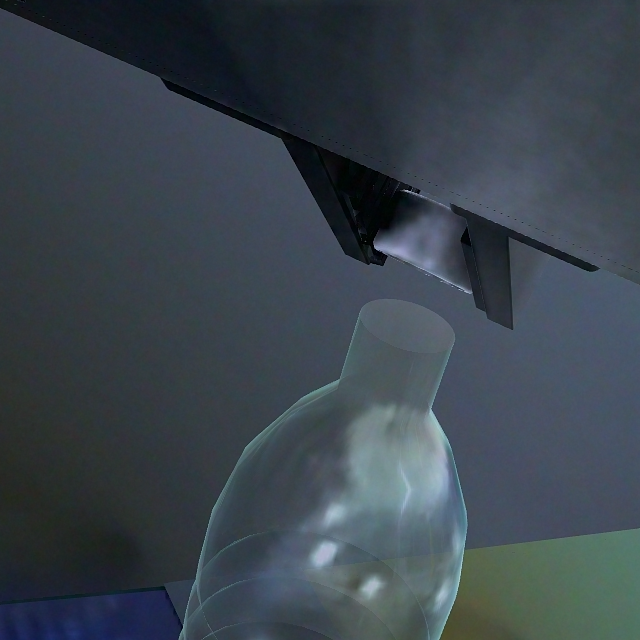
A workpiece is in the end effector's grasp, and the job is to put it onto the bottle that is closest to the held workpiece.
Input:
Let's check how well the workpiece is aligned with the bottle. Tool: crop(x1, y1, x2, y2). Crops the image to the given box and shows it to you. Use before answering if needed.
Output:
crop(290, 200, 510, 420)
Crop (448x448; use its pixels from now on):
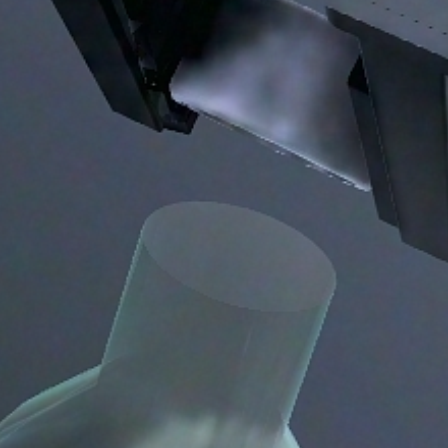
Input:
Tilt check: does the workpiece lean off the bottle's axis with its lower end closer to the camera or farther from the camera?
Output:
Closer
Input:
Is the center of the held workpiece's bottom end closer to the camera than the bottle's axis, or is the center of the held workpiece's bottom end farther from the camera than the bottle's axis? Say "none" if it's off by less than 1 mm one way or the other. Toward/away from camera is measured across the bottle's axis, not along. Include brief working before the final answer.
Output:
Lower end at (269, 144), bottle at (239, 255)
Gap along the axis ≈ 13.7 mm
Pushed straight on, it lands at (234, 251)
Its miss has a component of 1.8 px farther from the camera
Scale that way ≈ 4.38 px/mm
Offset = 1.8 / 4.38 = 0.4 mm
Final answer: none
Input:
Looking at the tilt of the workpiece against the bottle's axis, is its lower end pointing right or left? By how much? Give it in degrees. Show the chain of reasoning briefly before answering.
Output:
Lower end at (269, 144)
10 mm back along its center line: (310, 59)
If it were straight, that would be at (296, 63)
The difference has a component of 12.6 px right
At about 9.48 px/mm, that's 12.6 / 9.48 = 1.3 mm
Its tail end leans asin(1.3 / 10) = 7° that way, so its lower end points left
Final answer: Left, 7°
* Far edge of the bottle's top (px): (254, 210)
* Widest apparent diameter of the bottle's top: 202 px
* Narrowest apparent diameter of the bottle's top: 96 px
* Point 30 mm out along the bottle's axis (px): (318, 12)
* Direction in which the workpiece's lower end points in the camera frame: [-0.43, 0.90, 0.04]
